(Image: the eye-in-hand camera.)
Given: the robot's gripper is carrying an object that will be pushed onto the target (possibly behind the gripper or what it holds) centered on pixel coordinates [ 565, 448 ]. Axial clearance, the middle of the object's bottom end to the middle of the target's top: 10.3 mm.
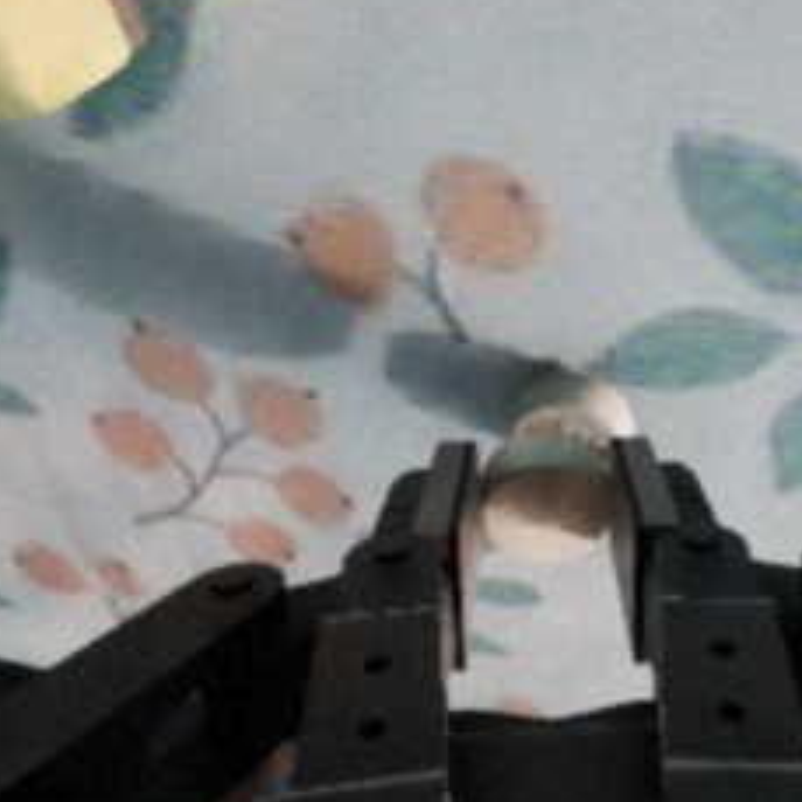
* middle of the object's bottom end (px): [544, 480]
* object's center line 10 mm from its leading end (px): [545, 516]
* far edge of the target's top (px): [553, 486]
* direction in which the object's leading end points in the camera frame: [-0.06, -0.52, 0.85]
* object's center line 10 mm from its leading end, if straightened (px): [531, 521]
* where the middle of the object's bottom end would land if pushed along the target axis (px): [556, 441]
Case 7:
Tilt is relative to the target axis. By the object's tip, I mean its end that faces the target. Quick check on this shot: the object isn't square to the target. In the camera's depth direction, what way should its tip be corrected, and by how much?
Toward the camera, 11.2°
